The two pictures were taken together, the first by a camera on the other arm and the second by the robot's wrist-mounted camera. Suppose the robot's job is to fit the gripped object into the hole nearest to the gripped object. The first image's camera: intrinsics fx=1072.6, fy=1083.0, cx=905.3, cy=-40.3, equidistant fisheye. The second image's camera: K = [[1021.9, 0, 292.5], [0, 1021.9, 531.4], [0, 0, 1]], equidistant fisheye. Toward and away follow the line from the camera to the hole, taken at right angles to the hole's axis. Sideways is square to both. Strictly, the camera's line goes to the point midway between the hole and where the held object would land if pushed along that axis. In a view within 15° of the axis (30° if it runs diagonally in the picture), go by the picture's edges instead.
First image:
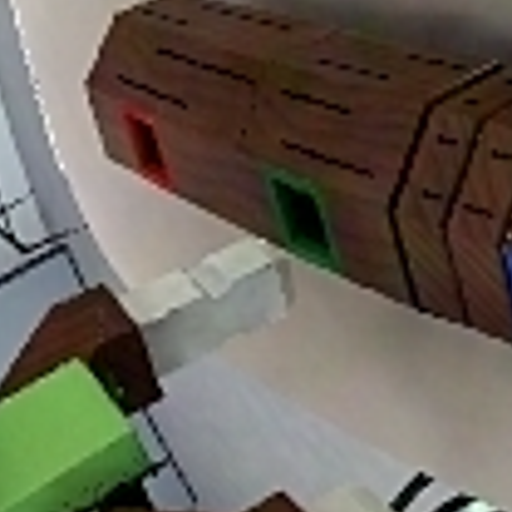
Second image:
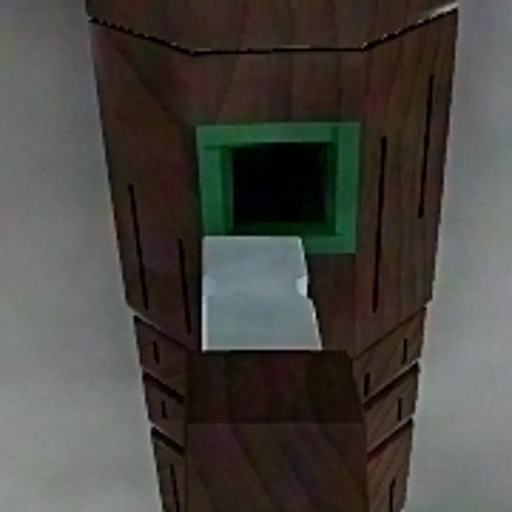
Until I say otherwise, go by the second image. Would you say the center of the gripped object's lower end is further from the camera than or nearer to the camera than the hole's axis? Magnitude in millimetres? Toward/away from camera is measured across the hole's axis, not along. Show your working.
The second image: leading end at (249, 266), hole at (279, 191)
The first image: leading end at (282, 269), hole at (302, 220)
Let g be the gap along the axis, d the offset away from the second image's camera, and s the offset to the right in the second image
s ≈ -4.3 mm
In the second image it looks 9.3 mm out along the axis: 0.53 g + 0.85 d + 0.02 s = 9.3
In the first image it looks 8.4 mm out along the axis: 0.9 g - 0.39 d - 0.21 s = 8.4
Solving: g = 10.3 mm, d = 4.6 mm
=> 4.6 mm further
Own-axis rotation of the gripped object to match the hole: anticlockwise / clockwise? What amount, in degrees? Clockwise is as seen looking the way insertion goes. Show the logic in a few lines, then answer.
Across its leading end, its midline runs from (210, 266) to (288, 266)
Matched to the hole, that would run from (210, 268) to (288, 263)
So it's rolled about 4° clockwise
=> 4 deg anticlockwise
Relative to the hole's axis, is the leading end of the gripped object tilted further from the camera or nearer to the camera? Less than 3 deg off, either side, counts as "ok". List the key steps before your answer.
If it were straight, the gripped object would be seen about 36° from end-on
It's seen about 28° from end-on
Its rear end leans 36 - 28 = 8° nearer to the camera, so its leading end points further from the camera
=> Further
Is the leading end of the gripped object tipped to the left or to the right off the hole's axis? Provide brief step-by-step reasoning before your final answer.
Leading end at (249, 266)
30 mm back along its center line: (262, 400)
If it were straight, that would be at (252, 430)
The difference has a component of 11.1 px to the right
At about 9.46 px/mm, that's 11.1 / 9.46 = 1.2 mm
Its rear end leans asin(1.2 / 30) = 2° that way, so its leading end points to the left
=> Left
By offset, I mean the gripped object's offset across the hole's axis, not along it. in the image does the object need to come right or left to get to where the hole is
right
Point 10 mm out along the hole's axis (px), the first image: (264, 243)
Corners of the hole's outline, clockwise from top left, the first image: (273, 181), (313, 197), (331, 260), (291, 242)
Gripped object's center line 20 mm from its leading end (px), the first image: (196, 310)
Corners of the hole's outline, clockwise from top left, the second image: (223, 148), (333, 144), (331, 233), (228, 236)
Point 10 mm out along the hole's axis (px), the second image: (281, 233)
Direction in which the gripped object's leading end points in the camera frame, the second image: [-0.08, -0.68, 0.73]
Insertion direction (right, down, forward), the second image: [-0.04, -0.77, 0.63]
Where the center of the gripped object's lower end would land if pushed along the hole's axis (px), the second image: (248, 221)
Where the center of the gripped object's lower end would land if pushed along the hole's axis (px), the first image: (321, 245)
